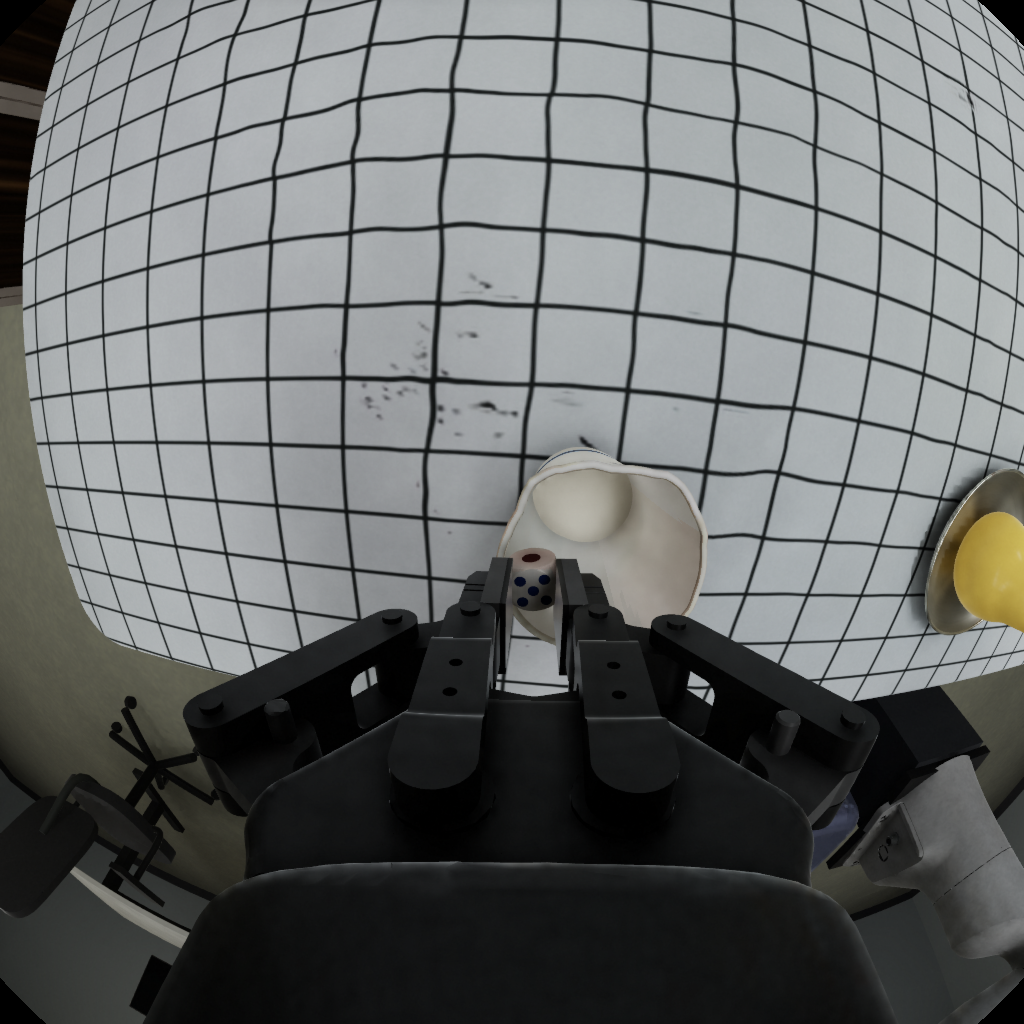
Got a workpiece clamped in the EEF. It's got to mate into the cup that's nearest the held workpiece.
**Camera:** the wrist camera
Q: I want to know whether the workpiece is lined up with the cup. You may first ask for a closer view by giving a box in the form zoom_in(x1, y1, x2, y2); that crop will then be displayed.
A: zoom_in(240, 240, 780, 780)
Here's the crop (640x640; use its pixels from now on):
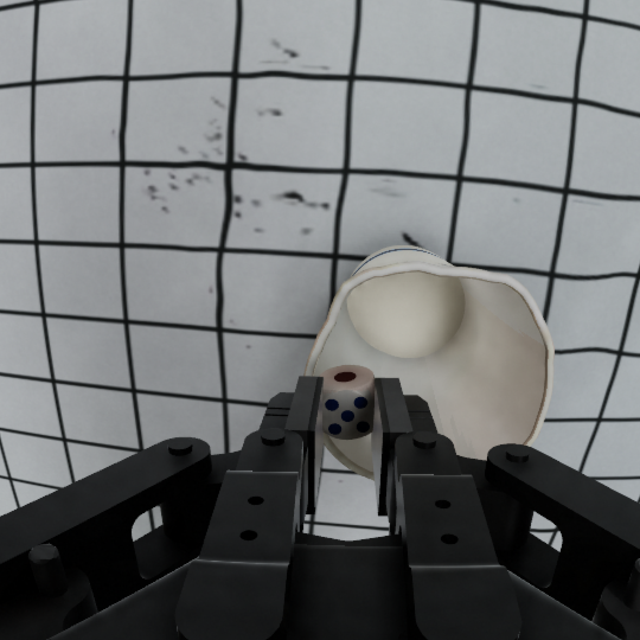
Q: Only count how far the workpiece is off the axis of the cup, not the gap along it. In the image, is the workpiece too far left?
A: Yes
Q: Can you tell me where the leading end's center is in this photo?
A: (348, 388)
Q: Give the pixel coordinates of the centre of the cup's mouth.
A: (437, 383)
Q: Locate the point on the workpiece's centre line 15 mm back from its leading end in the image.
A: (347, 414)
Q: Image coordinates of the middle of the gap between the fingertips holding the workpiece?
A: (348, 419)
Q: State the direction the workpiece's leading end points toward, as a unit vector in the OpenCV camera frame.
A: [0.05, -0.37, 0.93]
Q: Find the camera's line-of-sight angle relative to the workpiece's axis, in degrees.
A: 28°
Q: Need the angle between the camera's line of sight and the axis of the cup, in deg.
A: 30°
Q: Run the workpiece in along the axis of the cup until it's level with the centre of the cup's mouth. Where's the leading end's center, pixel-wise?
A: (348, 386)
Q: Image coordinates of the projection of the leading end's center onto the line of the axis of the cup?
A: (437, 385)
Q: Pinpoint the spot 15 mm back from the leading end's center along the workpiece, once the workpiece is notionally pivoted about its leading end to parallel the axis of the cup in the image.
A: (347, 415)
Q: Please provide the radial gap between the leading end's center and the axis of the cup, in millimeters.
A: 27 mm
